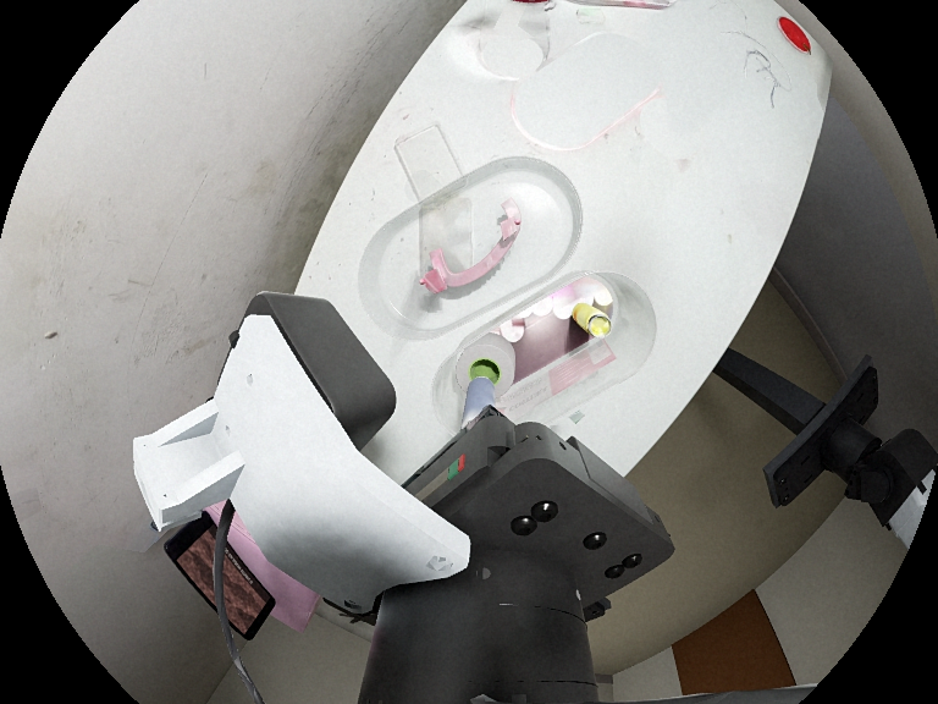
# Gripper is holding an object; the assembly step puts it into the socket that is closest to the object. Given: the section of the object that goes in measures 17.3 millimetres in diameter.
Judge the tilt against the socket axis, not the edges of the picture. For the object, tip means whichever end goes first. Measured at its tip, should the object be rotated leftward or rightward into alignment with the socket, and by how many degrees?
Rightward, 4°

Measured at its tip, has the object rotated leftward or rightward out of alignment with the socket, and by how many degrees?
Leftward, 4°

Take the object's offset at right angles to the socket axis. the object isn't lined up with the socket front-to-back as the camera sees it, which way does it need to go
forward, toward the camera

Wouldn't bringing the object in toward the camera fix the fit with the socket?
Yes

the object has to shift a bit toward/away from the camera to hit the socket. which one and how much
toward, 3.5 mm
